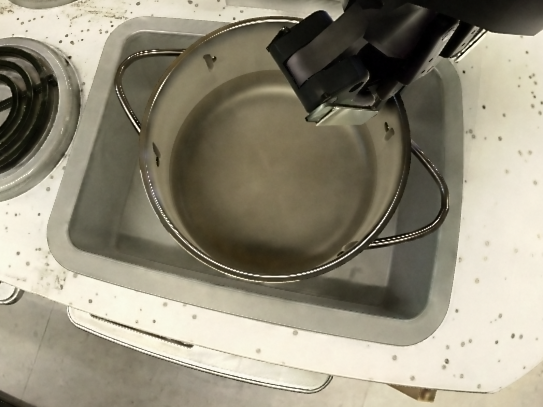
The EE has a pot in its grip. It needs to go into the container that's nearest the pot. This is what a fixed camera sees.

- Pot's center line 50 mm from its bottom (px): (274, 143)
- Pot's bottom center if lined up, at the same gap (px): (268, 153)
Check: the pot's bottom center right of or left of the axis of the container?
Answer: Right
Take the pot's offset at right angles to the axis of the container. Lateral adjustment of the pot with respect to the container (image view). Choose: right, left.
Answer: Left
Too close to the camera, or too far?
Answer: Too close.
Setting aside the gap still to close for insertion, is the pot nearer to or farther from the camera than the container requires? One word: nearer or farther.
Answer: nearer
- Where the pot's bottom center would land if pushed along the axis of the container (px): (272, 178)
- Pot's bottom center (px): (272, 174)
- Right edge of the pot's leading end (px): (359, 180)
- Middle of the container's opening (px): (268, 157)
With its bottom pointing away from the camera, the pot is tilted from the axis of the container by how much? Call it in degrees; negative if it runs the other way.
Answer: 0
